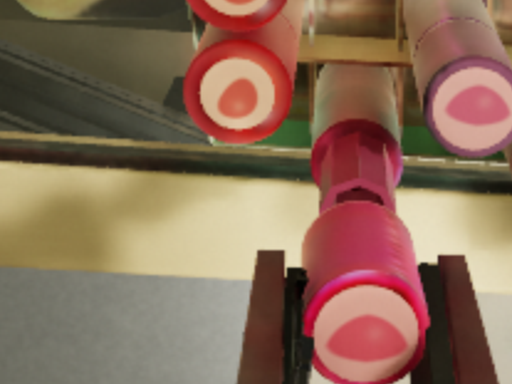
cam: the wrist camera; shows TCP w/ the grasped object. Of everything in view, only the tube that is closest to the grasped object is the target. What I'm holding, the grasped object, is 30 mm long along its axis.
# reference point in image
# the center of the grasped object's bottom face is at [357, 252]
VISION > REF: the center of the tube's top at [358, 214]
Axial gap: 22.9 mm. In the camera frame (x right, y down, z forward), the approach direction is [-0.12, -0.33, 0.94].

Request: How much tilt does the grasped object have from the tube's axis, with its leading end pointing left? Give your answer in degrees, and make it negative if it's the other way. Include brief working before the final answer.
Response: Leading end at [357, 252]
30 mm back along its center line: [366, 334]
If it were straight, that would be at [359, 335]
The difference has a component of 6.7 px right
At about 7.66 px/mm, that's 6.7 / 7.66 = 0.9 mm
Its back end leans asin(0.9 / 30) = 2° that way, so its leading end points left
=> 2

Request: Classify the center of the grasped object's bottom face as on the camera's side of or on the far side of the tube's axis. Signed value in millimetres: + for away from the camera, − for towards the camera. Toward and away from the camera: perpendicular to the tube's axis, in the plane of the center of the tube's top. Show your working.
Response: Leading end at [357, 252], tube at [358, 214]
Gap along the axis ≈ 22.9 mm
Pushed straight on, it lands at [356, 203]
Its miss has a component of 11.4 px towards the camera
Scale that way ≈ 5.67 px/mm
Offset = 11.4 / 5.67 = 2.0 mm
=> -2.0

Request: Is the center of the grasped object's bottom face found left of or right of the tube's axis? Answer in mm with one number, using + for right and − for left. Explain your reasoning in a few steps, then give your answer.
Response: Leading end at [357, 252], tube at [358, 214]
Gap along the axis ≈ 22.9 mm
Pushed straight on, it lands at [356, 203]
Its miss has a component of 1.9 px left
Scale that way ≈ 6.05 px/mm
Offset = 1.9 / 6.05 = 0.3 mm
=> -0.3

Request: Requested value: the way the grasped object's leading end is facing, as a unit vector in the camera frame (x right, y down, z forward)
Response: [-0.15, -0.32, 0.94]

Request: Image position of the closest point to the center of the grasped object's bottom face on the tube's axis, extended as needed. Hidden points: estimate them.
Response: [360, 265]
